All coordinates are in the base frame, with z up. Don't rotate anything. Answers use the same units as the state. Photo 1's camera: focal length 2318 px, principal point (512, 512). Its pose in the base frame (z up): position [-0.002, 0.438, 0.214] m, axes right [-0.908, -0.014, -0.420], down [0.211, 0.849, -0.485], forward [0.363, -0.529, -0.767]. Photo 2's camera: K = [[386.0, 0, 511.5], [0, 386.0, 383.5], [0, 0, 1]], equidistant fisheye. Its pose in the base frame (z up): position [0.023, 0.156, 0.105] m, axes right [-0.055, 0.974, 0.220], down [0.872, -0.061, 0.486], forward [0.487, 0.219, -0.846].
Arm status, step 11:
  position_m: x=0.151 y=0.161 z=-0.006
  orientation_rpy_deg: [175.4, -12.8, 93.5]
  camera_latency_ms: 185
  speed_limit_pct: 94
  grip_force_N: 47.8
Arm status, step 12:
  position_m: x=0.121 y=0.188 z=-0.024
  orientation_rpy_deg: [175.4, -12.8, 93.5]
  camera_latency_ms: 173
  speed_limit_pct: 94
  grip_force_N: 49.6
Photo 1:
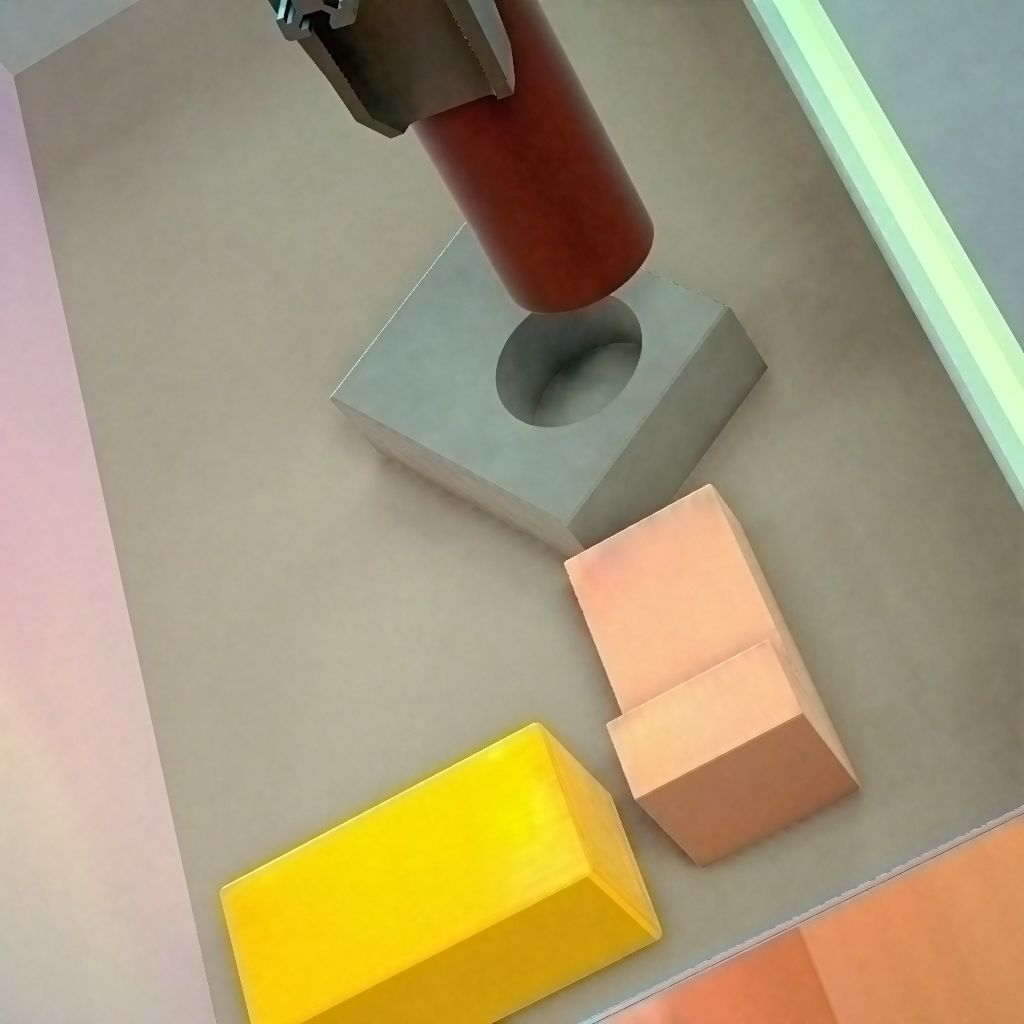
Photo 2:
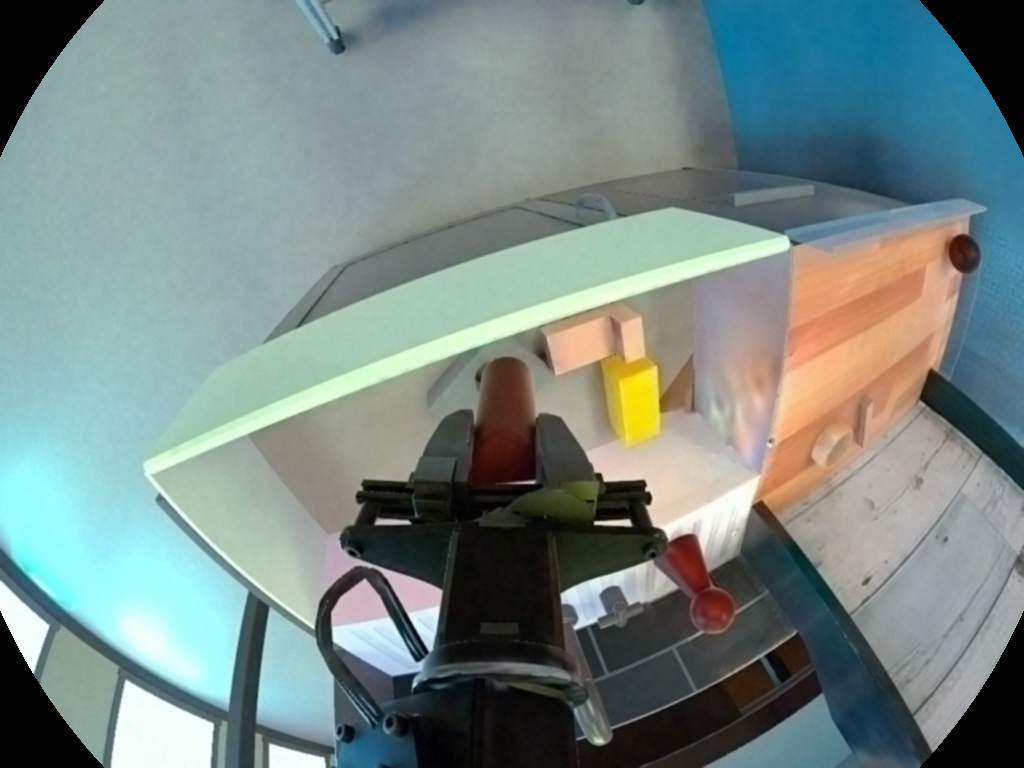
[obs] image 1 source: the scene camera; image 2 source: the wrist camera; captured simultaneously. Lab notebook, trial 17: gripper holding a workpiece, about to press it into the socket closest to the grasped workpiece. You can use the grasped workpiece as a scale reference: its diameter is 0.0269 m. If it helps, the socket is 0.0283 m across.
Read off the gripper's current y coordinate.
0.188
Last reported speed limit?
94%
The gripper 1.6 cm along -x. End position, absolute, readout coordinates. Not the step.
x=0.105 y=0.188 z=-0.024
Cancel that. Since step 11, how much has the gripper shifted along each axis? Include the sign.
x=-0.030 y=0.027 z=-0.018
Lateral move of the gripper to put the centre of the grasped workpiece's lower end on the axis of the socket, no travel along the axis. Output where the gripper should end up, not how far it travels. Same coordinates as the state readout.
x=0.134 y=0.189 z=-0.024
